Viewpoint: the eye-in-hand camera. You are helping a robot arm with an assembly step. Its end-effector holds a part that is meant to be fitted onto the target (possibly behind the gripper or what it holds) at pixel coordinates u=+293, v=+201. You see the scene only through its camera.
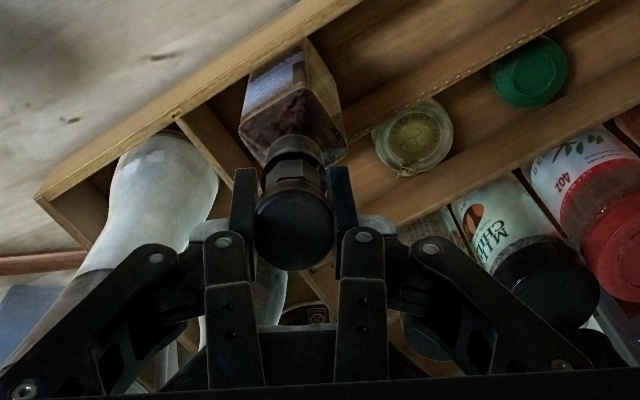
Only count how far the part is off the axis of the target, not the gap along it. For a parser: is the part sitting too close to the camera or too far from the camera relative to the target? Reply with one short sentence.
It is too close to the camera.
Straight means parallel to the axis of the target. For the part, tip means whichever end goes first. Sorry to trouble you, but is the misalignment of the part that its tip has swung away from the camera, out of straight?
Yes
